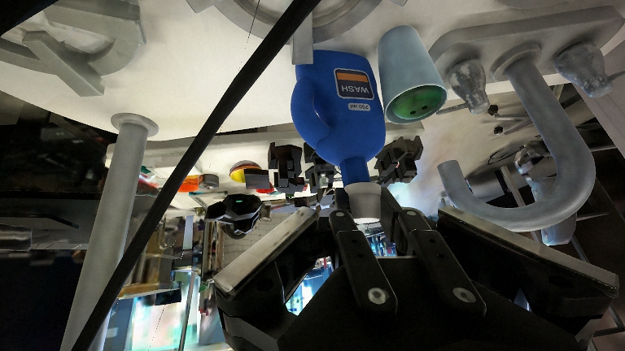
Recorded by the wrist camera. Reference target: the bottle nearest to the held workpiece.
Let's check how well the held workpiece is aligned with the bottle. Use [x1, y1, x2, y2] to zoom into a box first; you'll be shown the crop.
[320, 120, 420, 220]
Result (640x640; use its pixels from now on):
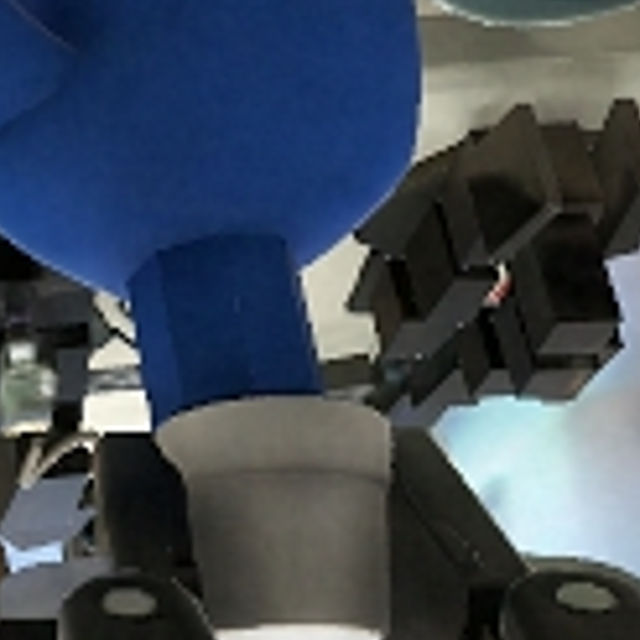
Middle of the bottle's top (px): (240, 419)
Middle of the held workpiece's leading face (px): (269, 432)
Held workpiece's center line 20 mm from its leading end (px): (282, 615)
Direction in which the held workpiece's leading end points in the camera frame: [0.01, -0.94, 0.35]
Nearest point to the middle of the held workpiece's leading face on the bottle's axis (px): (246, 447)
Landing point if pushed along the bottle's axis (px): (263, 404)

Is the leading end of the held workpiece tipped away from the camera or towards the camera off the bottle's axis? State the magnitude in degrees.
Towards, 1.2 degrees

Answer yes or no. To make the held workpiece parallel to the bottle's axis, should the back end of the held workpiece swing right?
Yes

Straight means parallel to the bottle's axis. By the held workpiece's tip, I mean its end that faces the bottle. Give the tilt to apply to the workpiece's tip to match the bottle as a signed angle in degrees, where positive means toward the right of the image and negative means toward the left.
-7.3°
